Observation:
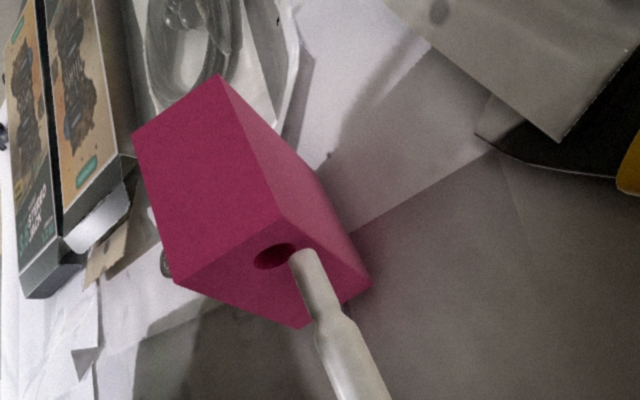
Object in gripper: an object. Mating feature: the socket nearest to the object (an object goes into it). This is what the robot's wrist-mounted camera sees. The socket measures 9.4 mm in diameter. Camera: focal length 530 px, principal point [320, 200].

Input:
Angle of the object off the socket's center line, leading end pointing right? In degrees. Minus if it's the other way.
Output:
0
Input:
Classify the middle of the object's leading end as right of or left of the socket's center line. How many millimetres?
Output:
right, 5 mm
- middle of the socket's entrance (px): [274, 256]
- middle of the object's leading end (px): [301, 255]
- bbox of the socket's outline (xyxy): [253, 242, 295, 269]
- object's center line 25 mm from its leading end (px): [351, 369]
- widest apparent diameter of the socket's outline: 46 px
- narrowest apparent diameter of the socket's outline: 21 px
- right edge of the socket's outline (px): [295, 247]
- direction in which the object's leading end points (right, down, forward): [-0.38, -0.76, 0.53]
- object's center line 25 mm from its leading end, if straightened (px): [352, 369]
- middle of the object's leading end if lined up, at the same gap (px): [278, 266]
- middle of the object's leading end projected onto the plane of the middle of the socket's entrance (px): [296, 246]
